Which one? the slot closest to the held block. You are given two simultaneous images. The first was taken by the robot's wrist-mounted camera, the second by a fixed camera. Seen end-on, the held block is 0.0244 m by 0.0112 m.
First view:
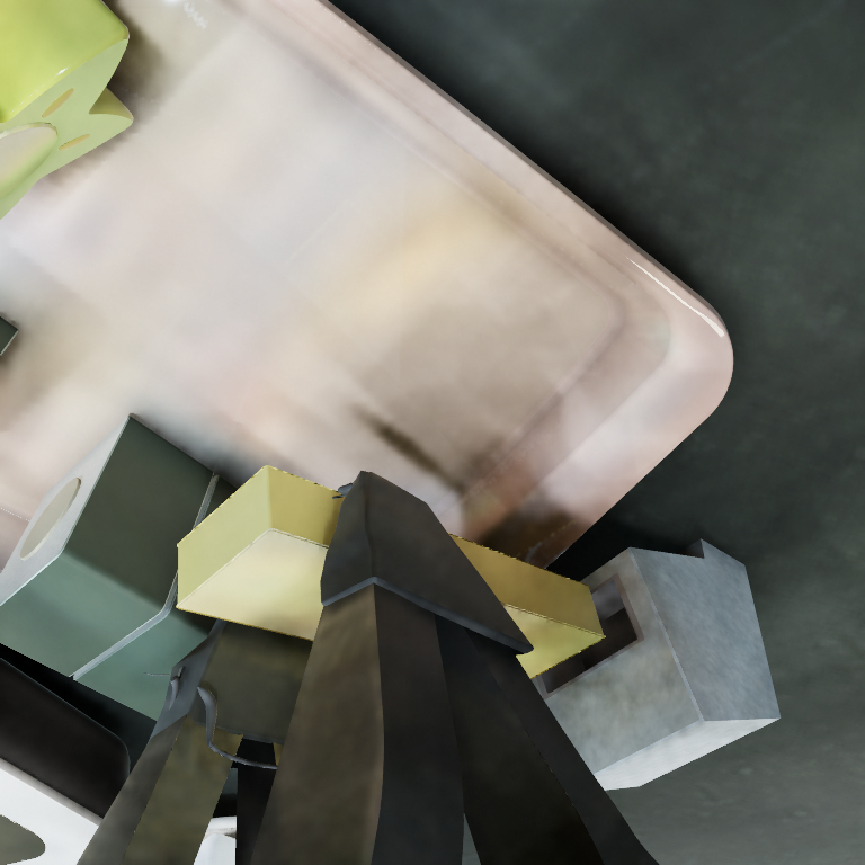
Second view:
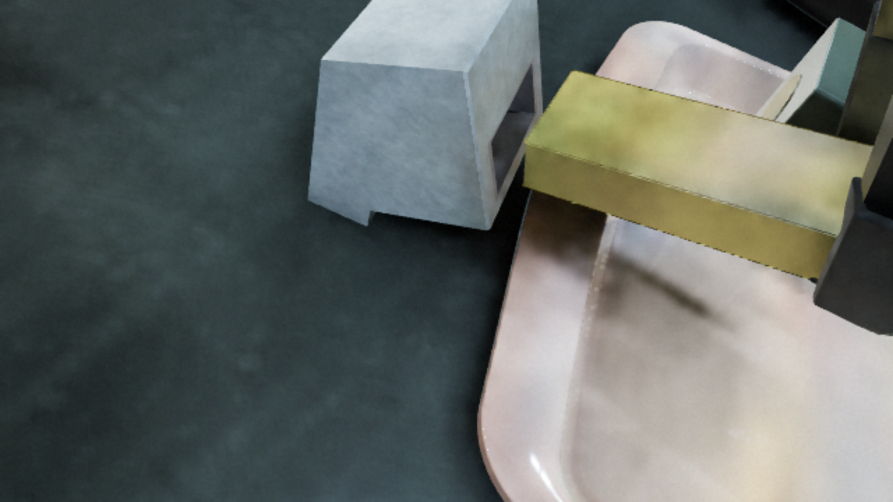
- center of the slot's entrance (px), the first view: (579, 638)
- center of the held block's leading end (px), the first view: (551, 638)
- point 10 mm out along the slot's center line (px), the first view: (545, 636)
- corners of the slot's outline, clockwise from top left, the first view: (528, 637), (613, 579), (638, 638), (547, 694)
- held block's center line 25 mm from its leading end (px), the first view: (464, 611)
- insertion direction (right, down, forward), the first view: [0.77, 0.18, 0.61]
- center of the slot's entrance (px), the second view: (515, 127)
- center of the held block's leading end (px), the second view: (547, 126)
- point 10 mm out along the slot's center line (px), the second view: (565, 132)
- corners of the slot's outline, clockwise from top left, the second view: (532, 62), (535, 114), (497, 194), (491, 142)
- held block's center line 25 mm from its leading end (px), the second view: (675, 163)
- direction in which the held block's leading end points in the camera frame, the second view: [-0.88, -0.33, 0.33]
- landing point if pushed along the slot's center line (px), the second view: (518, 123)
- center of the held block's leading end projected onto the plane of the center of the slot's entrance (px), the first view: (571, 639)
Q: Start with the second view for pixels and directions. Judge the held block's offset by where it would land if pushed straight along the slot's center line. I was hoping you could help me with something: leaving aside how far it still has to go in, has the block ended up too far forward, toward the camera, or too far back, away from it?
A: back
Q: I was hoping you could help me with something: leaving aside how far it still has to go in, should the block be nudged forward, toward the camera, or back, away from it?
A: forward
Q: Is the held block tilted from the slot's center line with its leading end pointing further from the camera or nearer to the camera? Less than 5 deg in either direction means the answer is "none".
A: none
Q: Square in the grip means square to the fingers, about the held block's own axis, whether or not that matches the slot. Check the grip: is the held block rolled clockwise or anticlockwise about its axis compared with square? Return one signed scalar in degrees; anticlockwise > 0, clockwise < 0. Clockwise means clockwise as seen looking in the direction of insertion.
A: 1
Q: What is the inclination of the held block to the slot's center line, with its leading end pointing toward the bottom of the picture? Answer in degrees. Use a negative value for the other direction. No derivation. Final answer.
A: -9
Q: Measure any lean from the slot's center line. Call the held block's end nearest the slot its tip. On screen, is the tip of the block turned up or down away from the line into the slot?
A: up
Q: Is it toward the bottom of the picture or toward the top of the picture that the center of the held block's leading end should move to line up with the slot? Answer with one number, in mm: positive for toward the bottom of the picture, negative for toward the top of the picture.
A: 0.7
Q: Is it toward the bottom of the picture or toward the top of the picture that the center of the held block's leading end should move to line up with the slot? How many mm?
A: 0.7 mm down
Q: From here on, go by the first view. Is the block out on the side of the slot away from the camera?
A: Yes
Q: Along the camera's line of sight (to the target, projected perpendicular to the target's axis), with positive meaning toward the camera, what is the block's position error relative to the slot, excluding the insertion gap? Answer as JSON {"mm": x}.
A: {"mm": -2.2}
